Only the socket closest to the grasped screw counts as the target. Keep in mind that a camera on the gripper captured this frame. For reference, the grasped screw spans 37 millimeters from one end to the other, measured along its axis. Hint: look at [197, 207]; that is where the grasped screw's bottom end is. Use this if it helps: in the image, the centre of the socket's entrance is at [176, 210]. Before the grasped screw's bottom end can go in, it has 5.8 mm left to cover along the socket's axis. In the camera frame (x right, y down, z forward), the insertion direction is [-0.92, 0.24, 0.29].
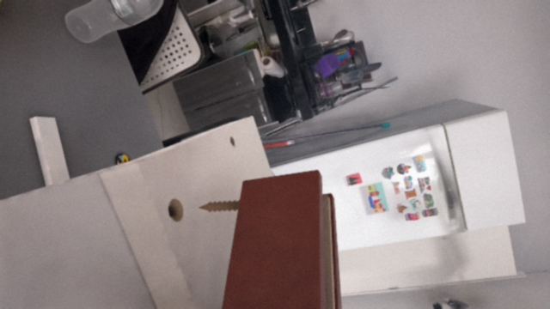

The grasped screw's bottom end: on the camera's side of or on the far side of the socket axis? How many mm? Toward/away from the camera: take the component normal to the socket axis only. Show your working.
Leading end at [197, 207], socket at [176, 210]
Gap along the axis ≈ 5.8 mm
Pushed straight in, it lands at [183, 210]
Its miss has a component of 7.2 px away from the camera
Scale that way ≈ 1.87 px/mm
Offset = 7.2 / 1.87 = 3.9 mm
So: far side, 3.9 mm

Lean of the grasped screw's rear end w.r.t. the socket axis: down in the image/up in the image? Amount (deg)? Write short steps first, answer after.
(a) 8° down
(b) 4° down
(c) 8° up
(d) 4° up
Leading end at [197, 207]
10 mm back along its center line: [224, 206]
If it were straight, that would be at [223, 201]
The difference has a component of 4.4 px down in the image
At about 3.09 px/mm, that's 4.4 / 3.09 = 1.4 mm
Its rear end leans asin(1.4 / 10) = 8° that way, so its leading end points up in the image
So: a

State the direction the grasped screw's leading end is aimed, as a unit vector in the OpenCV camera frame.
[-0.94, 0.10, 0.32]

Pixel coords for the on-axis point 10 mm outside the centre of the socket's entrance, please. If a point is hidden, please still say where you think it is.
[201, 204]

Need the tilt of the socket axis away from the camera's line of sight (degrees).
53°

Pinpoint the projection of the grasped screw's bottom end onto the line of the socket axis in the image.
[190, 206]
